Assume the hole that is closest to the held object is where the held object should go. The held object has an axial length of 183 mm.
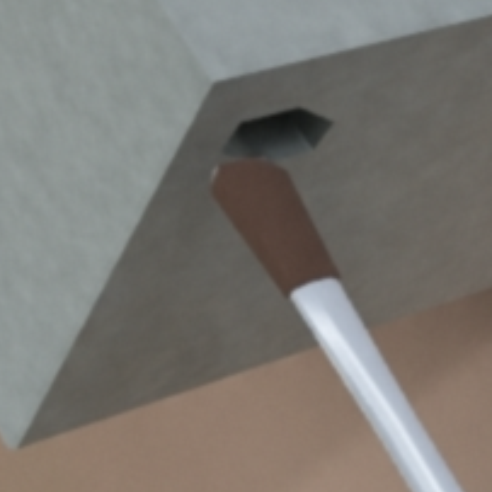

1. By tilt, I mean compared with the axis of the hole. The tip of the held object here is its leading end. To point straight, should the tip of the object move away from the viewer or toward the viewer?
away

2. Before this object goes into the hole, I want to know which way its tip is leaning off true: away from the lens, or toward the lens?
Toward the lens

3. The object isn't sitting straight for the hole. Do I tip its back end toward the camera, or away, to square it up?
Toward

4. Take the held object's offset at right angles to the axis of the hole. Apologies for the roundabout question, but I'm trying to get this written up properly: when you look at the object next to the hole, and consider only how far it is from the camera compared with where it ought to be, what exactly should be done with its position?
Move it farther from the camera

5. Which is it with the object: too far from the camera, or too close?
Too close to the camera, 9 mm.

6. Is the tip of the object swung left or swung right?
It's swung right.

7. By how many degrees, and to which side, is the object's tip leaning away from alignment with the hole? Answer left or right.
2 degrees, right

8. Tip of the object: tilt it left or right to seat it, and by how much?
Left by 2°

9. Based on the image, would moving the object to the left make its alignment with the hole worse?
Yes

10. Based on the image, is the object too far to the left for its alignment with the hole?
Yes

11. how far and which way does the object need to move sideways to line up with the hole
3 mm right
